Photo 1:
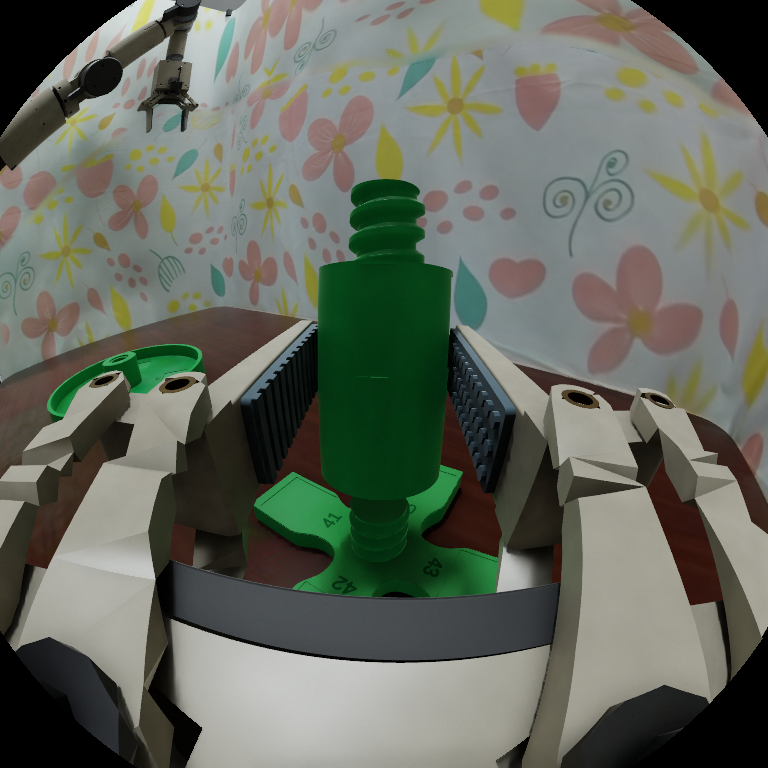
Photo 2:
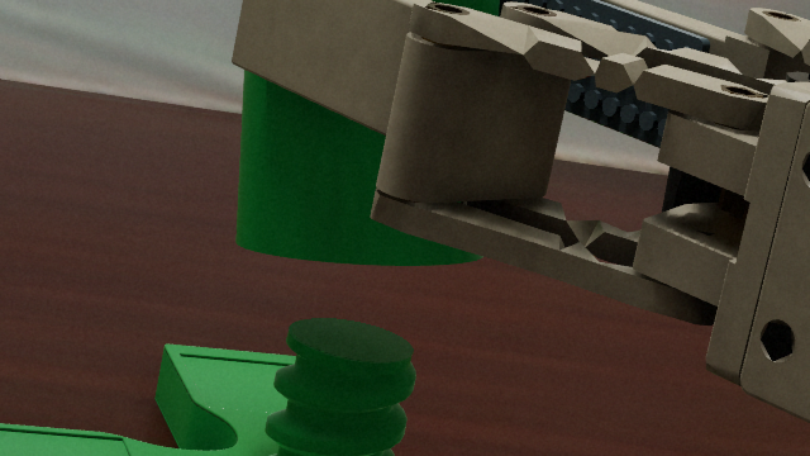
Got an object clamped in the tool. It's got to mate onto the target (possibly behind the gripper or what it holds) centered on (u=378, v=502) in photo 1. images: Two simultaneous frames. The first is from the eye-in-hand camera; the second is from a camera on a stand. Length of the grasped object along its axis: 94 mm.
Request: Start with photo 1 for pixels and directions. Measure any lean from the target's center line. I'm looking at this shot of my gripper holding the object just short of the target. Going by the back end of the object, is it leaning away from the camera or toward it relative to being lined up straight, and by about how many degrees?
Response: Away from the camera, 12°
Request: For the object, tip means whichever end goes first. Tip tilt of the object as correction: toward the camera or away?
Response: As correction, the tip should be tilted 12° away from the camera.
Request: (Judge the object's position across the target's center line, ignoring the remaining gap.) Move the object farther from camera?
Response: No
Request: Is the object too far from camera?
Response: Yes
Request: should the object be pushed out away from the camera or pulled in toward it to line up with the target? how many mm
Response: pulled in toward the camera, 2.5 mm
